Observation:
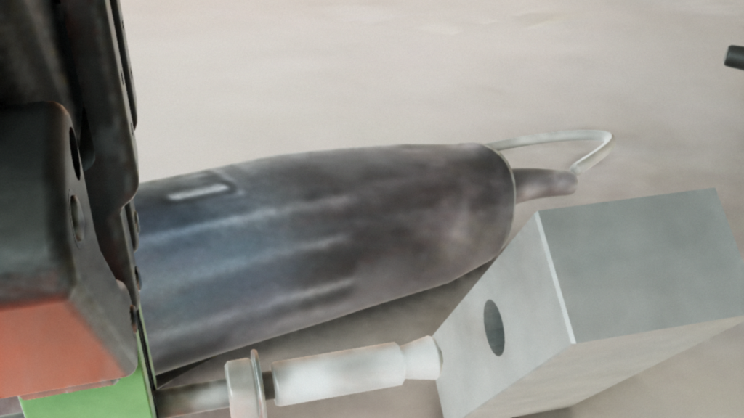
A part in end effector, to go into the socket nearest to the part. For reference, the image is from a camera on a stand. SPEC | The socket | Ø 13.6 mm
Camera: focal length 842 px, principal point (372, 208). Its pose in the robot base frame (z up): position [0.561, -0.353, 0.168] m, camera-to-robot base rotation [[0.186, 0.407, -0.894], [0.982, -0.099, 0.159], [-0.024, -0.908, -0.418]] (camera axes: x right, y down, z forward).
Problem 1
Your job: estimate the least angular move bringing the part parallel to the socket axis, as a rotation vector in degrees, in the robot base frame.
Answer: [0, 0, 0]
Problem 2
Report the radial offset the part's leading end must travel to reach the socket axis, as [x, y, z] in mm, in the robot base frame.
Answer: [-8.6, -0.5, -0.7]
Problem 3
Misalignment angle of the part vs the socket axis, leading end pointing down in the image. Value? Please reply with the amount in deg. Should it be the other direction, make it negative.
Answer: 0
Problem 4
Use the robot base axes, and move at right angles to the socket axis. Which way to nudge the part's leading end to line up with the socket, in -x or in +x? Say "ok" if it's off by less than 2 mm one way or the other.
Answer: -x
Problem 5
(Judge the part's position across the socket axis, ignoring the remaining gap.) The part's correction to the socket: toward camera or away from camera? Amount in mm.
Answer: Away from camera, 7.4 mm.
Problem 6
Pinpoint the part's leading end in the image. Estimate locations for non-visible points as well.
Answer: (440, 356)
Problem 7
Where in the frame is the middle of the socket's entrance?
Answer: (493, 327)
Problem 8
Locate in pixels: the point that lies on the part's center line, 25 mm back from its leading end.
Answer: (331, 374)
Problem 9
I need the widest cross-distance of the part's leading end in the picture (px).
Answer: 42
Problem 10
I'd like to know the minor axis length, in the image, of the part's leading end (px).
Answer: 11
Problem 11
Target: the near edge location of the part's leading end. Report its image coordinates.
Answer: (445, 355)
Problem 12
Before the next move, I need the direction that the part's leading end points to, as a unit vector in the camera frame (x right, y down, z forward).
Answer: [0.97, -0.13, 0.21]
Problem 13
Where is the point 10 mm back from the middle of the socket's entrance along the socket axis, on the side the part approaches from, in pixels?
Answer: (454, 334)
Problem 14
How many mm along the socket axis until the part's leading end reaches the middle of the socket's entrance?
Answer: 16.3 mm
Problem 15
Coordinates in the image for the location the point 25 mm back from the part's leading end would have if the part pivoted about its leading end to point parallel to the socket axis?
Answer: (331, 374)
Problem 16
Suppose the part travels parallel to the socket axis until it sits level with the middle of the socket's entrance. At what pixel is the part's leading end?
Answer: (507, 344)
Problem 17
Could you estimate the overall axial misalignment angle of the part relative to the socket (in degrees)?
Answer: 0
